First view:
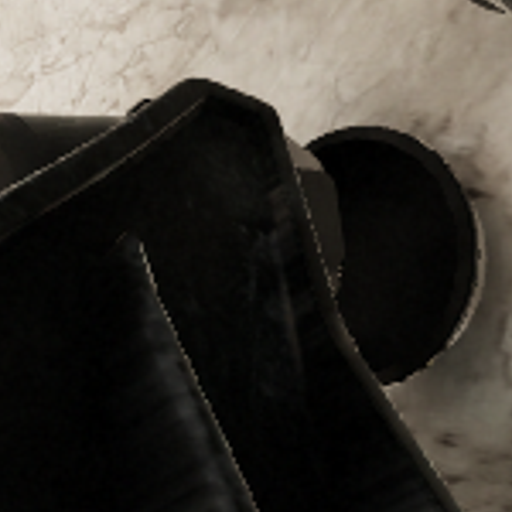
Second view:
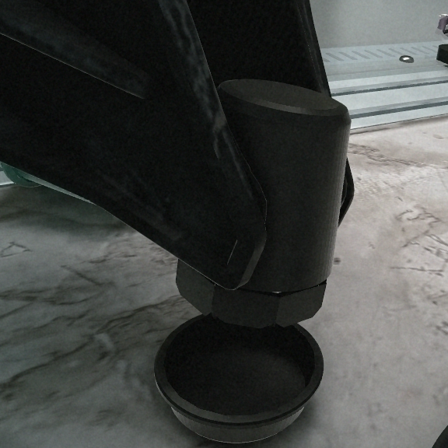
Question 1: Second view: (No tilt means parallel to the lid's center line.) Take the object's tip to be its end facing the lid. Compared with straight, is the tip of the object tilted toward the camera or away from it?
The tip is tilted 7.4° toward the camera.
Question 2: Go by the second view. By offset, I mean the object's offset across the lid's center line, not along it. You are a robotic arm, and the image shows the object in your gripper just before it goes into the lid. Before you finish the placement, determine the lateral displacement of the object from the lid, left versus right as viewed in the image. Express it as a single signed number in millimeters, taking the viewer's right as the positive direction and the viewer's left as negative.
+1.5 mm
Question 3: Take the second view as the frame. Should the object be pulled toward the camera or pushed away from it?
pulled
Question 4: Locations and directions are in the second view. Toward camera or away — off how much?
1.6 mm away from the camera.
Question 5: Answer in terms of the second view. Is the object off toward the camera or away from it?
away
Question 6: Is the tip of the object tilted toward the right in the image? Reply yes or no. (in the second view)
no
